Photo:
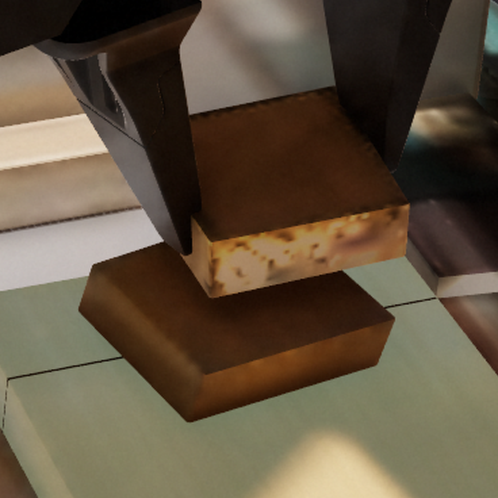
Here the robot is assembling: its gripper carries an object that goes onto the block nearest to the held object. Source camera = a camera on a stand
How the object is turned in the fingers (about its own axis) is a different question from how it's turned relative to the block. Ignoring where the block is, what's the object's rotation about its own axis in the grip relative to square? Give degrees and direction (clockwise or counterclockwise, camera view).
15° clockwise
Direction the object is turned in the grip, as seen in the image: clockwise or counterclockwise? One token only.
clockwise
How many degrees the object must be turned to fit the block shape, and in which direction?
15° counterclockwise
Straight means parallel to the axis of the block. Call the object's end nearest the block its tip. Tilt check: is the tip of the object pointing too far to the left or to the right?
right
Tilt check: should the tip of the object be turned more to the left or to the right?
left
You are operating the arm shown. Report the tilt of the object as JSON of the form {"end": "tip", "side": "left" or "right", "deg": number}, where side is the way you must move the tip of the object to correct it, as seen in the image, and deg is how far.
{"end": "tip", "side": "left", "deg": 4}
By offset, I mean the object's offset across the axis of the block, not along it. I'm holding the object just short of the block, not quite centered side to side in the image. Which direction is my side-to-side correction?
Leftward.
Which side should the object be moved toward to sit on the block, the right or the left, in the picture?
left
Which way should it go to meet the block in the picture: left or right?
Left
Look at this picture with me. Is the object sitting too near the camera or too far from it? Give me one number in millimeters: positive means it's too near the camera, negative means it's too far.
-15.4 mm
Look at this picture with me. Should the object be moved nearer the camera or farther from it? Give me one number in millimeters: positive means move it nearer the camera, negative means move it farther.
+15.4 mm
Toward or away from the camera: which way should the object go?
Toward the camera
